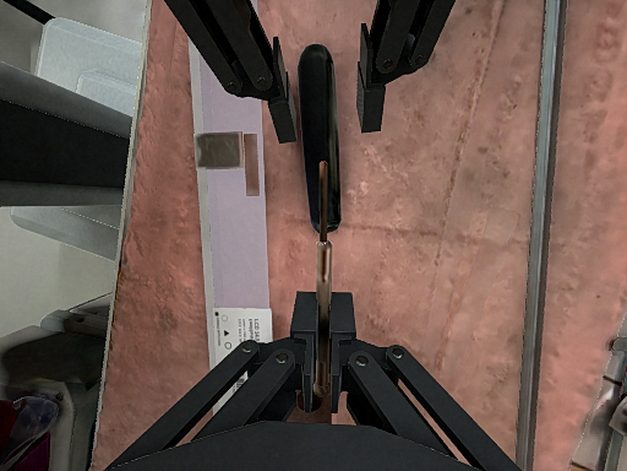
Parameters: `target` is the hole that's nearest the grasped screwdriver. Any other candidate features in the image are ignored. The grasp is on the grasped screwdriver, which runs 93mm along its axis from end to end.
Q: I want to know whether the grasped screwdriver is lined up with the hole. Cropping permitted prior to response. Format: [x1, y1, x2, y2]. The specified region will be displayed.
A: [250, 300, 380, 430]
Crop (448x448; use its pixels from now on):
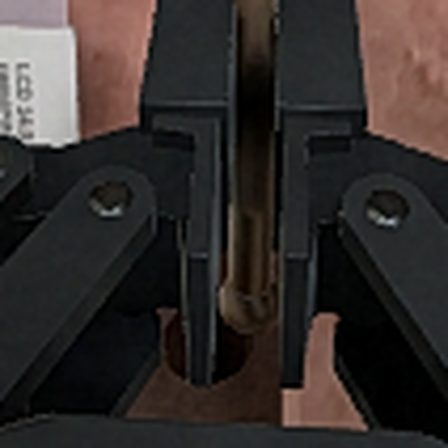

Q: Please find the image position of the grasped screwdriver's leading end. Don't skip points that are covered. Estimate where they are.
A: [252, 307]

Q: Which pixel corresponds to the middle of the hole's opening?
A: [207, 340]

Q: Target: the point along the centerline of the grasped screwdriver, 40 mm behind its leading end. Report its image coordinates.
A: [254, 46]

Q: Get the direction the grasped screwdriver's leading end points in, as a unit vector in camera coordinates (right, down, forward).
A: [0.01, 0.90, 0.43]

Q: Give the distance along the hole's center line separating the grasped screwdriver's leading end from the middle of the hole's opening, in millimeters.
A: 5.7 mm

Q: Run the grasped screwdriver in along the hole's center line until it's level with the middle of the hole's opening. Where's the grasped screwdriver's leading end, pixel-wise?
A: [255, 340]

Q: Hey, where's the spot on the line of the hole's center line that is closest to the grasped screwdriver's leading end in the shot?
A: [203, 307]

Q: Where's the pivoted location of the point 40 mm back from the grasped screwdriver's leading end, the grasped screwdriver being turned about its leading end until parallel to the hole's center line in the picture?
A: [227, 34]

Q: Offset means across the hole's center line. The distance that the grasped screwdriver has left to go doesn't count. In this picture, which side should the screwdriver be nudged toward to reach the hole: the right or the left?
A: It should be nudged toward the left.

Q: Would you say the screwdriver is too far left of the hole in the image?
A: No

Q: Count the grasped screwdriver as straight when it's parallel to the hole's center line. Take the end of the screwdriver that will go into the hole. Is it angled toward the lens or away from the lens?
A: Away from the lens

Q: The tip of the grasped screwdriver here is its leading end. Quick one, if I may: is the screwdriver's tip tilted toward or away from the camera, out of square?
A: Away

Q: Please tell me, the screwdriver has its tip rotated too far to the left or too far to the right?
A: Too far to the left.
